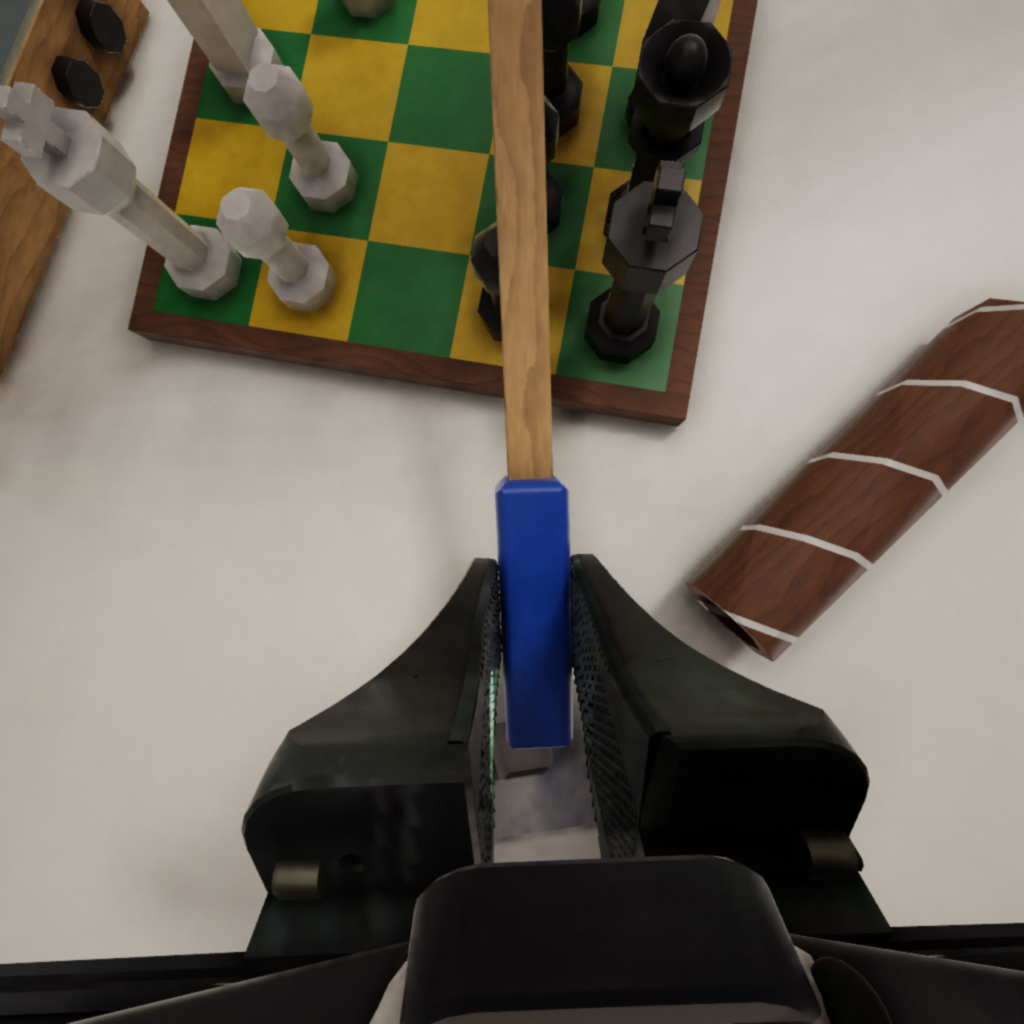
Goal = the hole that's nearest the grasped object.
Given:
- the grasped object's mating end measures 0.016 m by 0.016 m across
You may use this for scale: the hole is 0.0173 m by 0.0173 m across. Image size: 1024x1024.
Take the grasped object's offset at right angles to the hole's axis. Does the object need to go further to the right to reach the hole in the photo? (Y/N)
N

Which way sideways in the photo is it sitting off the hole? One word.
right

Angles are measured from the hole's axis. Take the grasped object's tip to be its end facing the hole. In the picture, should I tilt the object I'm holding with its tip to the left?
No

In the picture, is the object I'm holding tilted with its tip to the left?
Yes

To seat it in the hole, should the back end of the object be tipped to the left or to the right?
left

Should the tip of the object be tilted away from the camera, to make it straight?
Yes

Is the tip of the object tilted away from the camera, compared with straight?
No

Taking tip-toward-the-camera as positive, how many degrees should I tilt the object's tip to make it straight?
-11 degrees
